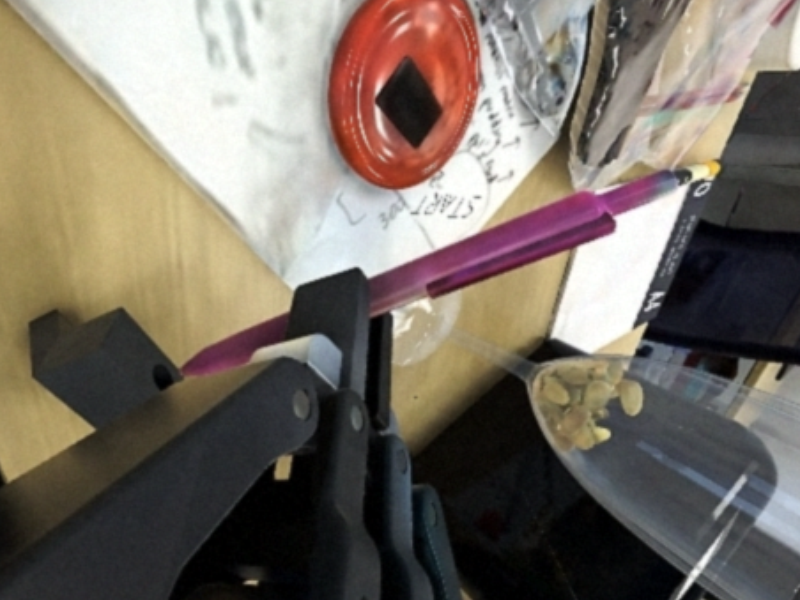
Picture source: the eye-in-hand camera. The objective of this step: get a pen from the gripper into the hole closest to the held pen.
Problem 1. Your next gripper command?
Tilt the pen's tail end 12 deg away from the camera, pivoting on its leading end. Move the pen 8 mm away from the camera. Then push it straight in.
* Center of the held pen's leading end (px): (181, 372)
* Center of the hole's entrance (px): (163, 378)
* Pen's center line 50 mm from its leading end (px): (302, 325)
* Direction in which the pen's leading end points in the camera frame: [-0.85, 0.35, 0.40]
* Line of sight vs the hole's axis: 57 deg
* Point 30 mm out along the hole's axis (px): (233, 351)
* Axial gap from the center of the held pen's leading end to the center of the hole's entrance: 13 mm
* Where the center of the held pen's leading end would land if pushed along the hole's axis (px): (151, 383)
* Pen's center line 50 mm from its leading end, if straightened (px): (312, 321)
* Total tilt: 12 deg
